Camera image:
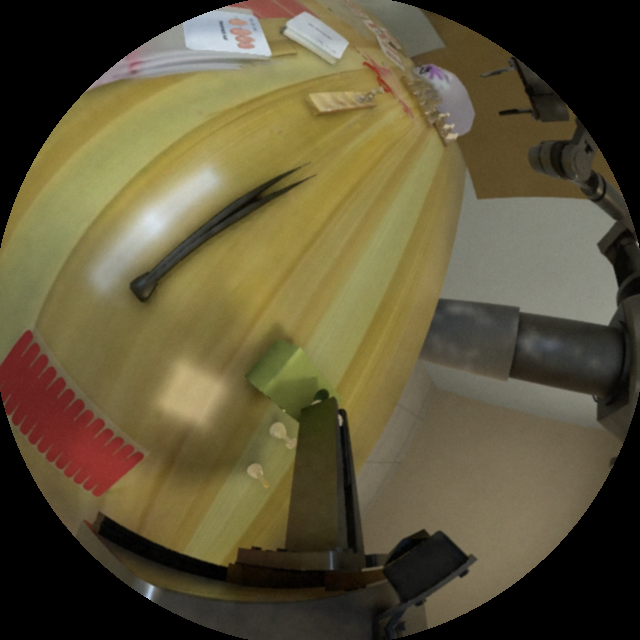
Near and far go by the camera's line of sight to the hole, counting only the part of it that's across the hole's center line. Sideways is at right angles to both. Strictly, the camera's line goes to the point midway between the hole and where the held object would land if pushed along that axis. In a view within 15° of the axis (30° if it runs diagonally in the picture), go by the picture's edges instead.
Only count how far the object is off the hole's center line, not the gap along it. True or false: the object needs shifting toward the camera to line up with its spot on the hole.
False
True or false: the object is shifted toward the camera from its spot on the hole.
True
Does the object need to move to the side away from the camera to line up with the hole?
Yes
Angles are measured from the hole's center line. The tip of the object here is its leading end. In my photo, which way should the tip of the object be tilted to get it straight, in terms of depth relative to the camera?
Toward the camera
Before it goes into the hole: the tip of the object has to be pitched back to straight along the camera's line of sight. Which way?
Toward the lens
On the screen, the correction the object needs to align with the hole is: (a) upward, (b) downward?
(a) upward
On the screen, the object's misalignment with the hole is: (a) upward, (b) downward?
(b) downward
